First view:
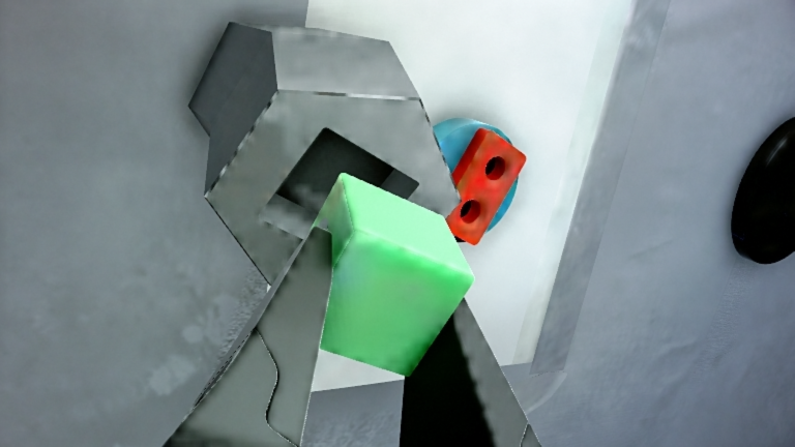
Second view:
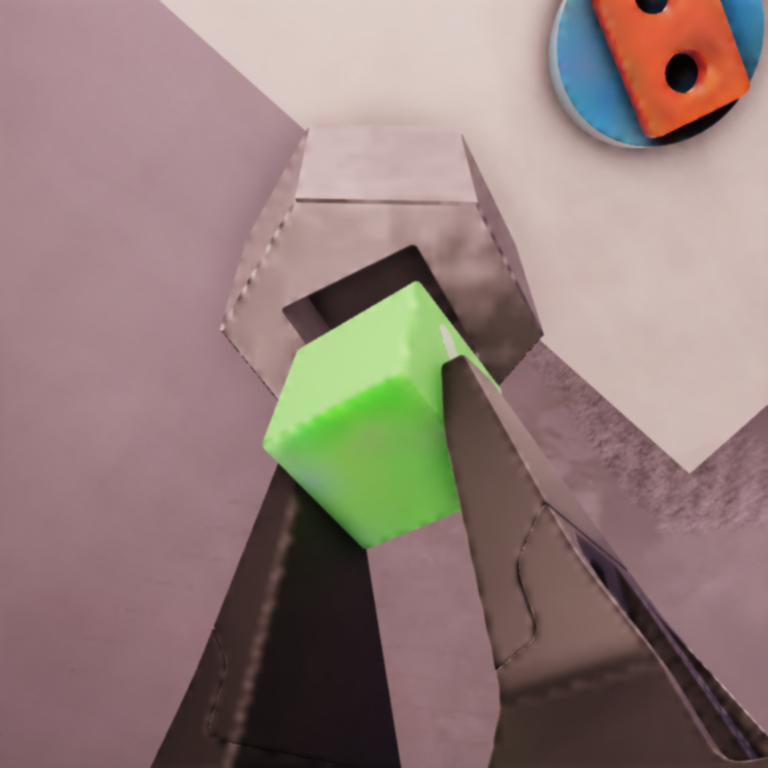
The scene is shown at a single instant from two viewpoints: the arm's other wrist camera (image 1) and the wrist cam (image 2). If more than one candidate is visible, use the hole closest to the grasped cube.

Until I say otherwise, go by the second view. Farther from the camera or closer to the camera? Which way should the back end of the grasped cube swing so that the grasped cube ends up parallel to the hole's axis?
farther
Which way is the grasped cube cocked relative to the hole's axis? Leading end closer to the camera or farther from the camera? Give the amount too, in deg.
farther, 1.7°
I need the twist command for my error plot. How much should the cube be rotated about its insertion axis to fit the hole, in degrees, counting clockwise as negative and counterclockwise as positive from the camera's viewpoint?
-7.8°
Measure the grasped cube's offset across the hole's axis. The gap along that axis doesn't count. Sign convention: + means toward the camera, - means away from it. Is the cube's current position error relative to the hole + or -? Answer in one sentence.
The error is +.
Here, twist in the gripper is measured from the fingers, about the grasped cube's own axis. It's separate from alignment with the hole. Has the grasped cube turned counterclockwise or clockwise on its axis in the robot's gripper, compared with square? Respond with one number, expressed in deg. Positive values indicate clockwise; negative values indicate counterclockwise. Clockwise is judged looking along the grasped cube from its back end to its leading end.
-1.4
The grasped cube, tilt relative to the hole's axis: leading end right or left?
right
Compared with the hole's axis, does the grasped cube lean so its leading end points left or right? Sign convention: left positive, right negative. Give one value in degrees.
-7.2
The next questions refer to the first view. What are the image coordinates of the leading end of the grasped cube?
(366, 241)
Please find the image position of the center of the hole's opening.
(339, 200)
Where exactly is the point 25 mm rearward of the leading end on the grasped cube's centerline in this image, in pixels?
(382, 303)
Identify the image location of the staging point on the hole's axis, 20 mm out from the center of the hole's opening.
(350, 247)
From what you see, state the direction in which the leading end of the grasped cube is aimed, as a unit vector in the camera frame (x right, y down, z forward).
[-0.17, -0.46, 0.87]
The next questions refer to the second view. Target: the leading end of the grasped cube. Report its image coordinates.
(399, 369)
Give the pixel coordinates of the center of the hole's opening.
(382, 333)
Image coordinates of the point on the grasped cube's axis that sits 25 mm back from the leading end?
(382, 461)
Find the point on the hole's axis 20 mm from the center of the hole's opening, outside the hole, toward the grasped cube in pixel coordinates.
(383, 395)
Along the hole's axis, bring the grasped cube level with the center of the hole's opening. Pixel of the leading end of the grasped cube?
(397, 319)
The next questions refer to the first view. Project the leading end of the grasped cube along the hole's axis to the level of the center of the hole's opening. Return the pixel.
(356, 202)
